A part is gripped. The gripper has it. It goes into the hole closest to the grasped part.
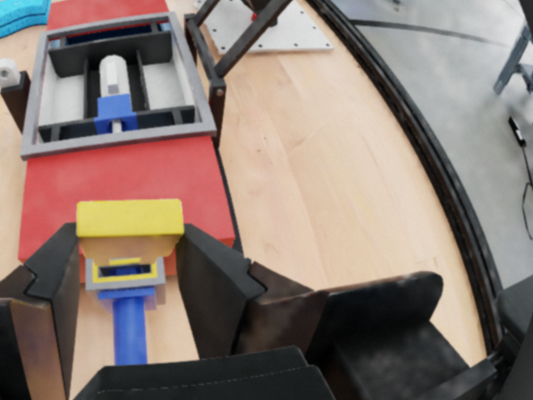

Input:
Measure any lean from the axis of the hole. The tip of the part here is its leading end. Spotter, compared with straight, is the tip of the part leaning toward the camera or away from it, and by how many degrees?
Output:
Away from the camera, 11°

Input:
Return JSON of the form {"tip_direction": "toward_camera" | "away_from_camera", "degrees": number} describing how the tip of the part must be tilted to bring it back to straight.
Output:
{"tip_direction": "toward_camera", "degrees": 11}

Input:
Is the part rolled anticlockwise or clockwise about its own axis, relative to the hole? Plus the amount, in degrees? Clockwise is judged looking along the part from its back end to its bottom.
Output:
clockwise, 2 degrees

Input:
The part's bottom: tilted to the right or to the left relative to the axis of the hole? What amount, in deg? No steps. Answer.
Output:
left, 5 degrees

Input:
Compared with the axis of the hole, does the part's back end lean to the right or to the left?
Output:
right

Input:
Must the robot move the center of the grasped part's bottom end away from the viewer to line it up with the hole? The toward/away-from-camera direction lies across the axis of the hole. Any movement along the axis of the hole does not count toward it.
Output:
yes
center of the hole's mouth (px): (124, 269)
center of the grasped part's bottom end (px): (124, 262)
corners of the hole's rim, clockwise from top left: (97, 266), (150, 261), (151, 272), (97, 277)
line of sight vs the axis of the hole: 21 degrees
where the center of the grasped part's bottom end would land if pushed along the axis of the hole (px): (130, 282)
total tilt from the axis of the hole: 12 degrees
